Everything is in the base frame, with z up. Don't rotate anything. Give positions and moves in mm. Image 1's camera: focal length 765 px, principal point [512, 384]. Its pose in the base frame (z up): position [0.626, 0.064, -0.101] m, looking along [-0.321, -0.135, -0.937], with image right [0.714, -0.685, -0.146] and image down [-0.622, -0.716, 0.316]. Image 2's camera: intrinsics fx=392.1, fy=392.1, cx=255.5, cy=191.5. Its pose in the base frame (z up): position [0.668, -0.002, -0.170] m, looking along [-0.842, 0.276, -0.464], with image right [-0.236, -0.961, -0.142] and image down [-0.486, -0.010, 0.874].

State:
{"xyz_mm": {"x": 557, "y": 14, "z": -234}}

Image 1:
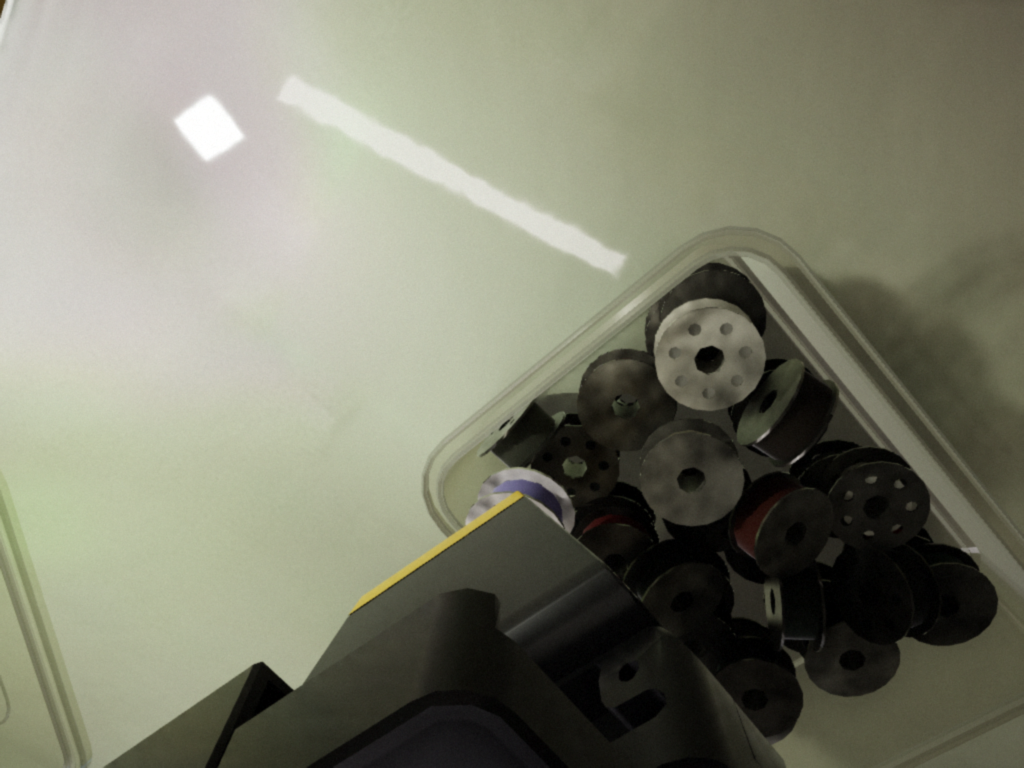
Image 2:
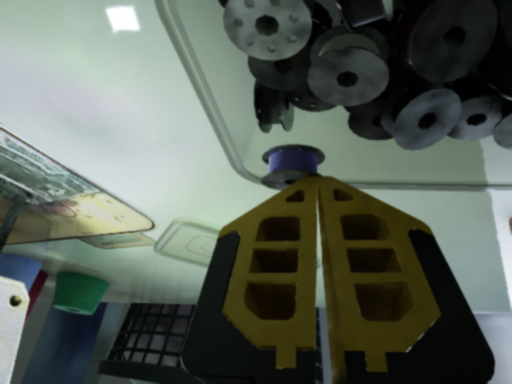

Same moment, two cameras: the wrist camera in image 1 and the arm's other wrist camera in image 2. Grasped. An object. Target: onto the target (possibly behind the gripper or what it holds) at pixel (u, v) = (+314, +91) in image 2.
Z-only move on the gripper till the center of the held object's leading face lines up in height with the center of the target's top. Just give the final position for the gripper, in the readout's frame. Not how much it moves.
{"x": 557, "y": 14, "z": -257}
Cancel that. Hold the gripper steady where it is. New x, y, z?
{"x": 557, "y": 14, "z": -234}
